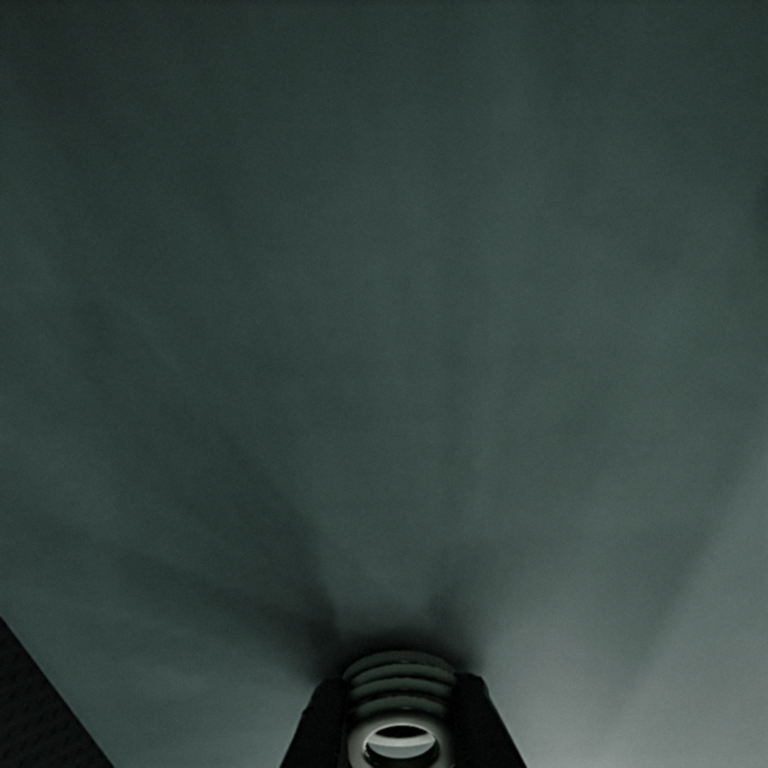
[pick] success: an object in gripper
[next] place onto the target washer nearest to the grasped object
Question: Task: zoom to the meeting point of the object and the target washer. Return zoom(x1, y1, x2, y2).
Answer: zoom(290, 508, 550, 768)
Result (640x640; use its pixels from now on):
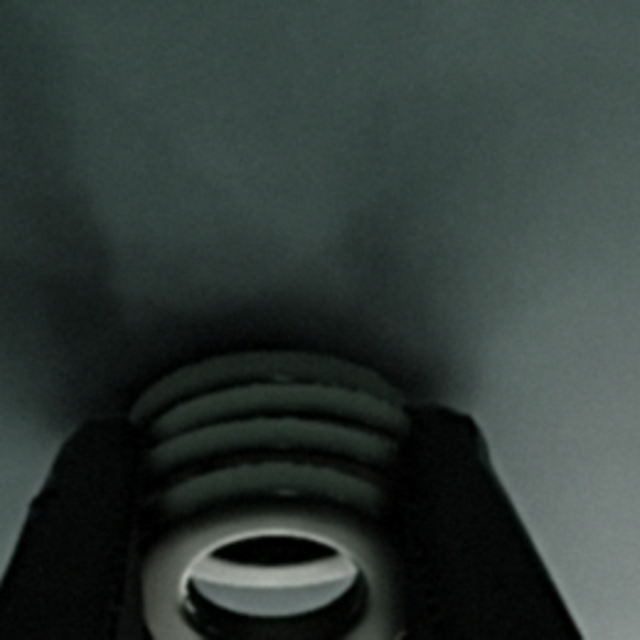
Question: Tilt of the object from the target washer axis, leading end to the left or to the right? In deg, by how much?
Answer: 0°
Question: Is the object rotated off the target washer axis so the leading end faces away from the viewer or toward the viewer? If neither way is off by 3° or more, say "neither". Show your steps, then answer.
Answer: If it were straight, the object would be seen about 67° from end-on
It's seen about 58° from end-on
Its tail end leans 67 - 58 = 9° toward the viewer, so its leading end points away from the viewer
So: away
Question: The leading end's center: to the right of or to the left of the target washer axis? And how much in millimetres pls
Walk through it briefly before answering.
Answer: Leading end at x=272, y=562, target washer at x=272, y=524
Gap along the axis ≈ 2.0 mm
Pushed straight on, it lands at x=272, y=528
Its miss has a component of 1.0 px to the left
Scale that way ≈ 15.45 px/mm
Offset = 1.0 / 15.45 = 0.1 mm
So: 0.1 mm left
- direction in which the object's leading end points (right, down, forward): [0.00, -0.43, 0.90]
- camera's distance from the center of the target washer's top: 10.4 cm
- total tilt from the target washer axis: 10°
